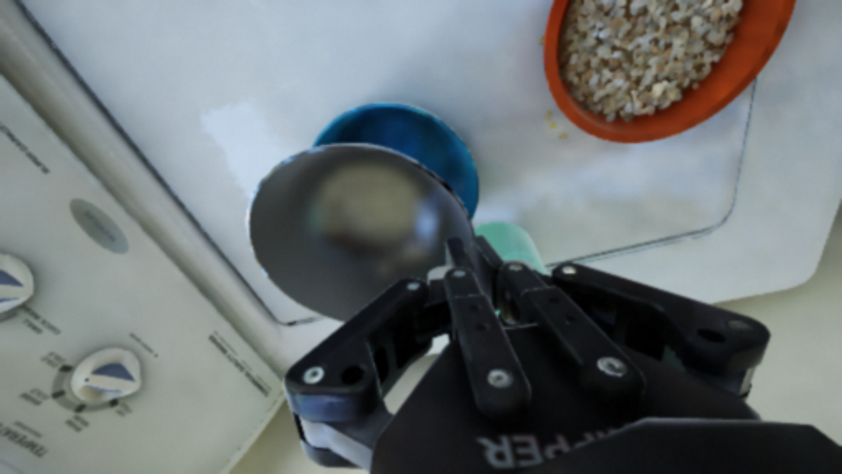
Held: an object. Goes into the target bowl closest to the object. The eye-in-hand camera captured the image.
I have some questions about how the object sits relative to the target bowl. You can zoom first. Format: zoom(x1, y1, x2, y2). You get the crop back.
zoom(200, 10, 570, 380)
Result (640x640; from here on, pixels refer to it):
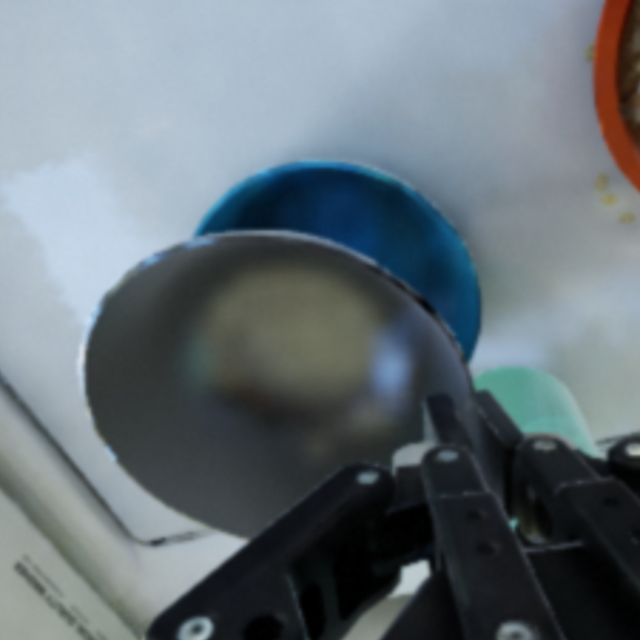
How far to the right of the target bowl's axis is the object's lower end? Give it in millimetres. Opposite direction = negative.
-9
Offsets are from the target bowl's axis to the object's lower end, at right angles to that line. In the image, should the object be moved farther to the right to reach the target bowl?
Yes
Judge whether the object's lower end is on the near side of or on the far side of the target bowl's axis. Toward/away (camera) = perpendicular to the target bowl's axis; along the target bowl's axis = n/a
Far side
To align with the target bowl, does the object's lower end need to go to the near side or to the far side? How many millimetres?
Near side, 13 mm
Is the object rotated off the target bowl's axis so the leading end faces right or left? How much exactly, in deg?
Left, 1.8°
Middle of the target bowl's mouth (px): [332, 316]
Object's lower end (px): [299, 343]
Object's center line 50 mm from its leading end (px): [276, 422]
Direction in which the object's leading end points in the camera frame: [0.02, -0.55, 0.83]
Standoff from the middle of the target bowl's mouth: 4 mm
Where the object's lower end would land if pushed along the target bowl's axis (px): [300, 338]
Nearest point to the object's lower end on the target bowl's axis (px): [331, 321]
